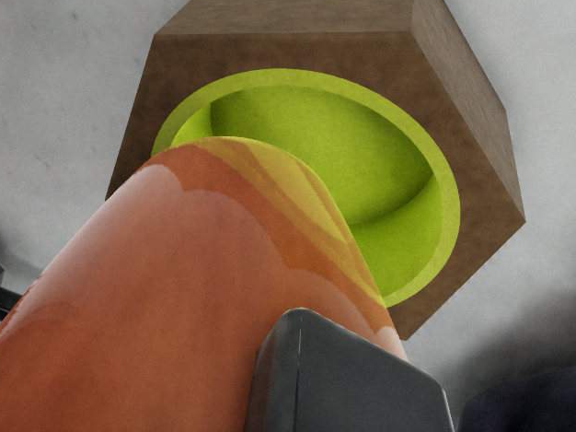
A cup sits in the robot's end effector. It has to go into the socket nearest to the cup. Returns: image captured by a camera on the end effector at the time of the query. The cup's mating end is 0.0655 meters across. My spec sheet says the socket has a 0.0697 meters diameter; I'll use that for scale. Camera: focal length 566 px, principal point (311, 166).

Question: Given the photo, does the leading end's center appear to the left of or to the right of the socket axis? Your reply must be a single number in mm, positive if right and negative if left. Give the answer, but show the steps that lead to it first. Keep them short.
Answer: Leading end at (231, 223), socket at (298, 212)
Gap along the axis ≈ 10.8 mm
Pushed straight in, it lands at (244, 194)
Its miss has a component of 57.2 px left
Scale that way ≈ 4.05 px/mm
Offset = 57.2 / 4.05 = 14.1 mm
Answer: -14.1
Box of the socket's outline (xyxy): [163, 85, 443, 307]
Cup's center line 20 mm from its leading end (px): (221, 288)
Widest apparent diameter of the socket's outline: 285 px
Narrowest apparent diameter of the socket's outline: 215 px
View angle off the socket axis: 42 degrees
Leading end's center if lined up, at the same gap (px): (289, 241)
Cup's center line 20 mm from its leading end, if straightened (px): (201, 287)
